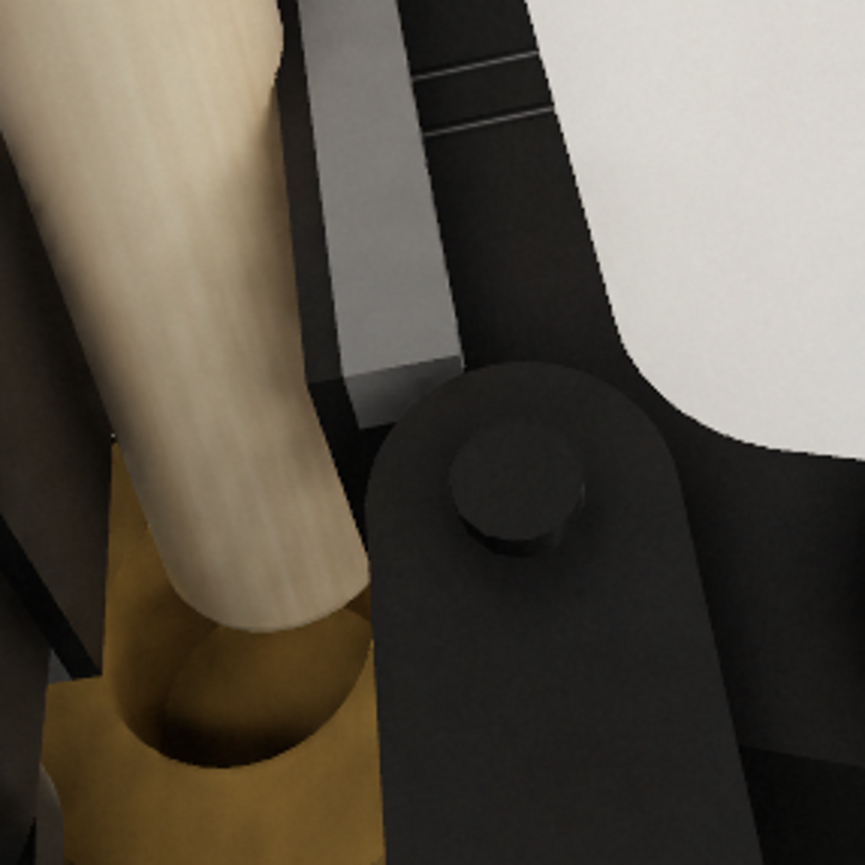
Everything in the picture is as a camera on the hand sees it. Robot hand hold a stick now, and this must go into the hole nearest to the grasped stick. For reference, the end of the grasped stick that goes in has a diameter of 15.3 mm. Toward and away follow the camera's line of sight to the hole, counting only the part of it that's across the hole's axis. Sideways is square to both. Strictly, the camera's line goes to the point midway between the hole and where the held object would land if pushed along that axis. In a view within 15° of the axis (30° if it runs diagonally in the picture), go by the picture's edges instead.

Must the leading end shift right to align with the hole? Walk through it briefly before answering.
Leading end at [283, 539], hole at [235, 619]
Gap along the axis ≈ 9.6 mm
Pushed straight in, it lands at [312, 608]
Its miss has a component of 74.3 px right
Scale that way ≈ 15.23 px/mm
Offset = 74.3 / 15.23 = 4.9 mm
Answer: No
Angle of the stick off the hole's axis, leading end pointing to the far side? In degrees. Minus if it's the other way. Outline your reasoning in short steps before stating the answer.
If it were straight, the stick would be seen about 30° from end-on
It's seen about 42° from end-on
Its back end leans 42 - 30 = 12° to the far side, so its leading end points to the near side
Answer: -12
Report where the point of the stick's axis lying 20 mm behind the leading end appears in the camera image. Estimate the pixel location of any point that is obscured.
[211, 301]
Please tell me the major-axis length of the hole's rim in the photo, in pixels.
295
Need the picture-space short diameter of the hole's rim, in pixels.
259
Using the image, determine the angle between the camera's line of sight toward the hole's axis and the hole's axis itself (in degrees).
28
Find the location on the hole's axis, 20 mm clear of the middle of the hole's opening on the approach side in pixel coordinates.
[161, 466]
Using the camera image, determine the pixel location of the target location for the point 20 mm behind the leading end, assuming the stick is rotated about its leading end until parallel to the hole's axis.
[211, 363]
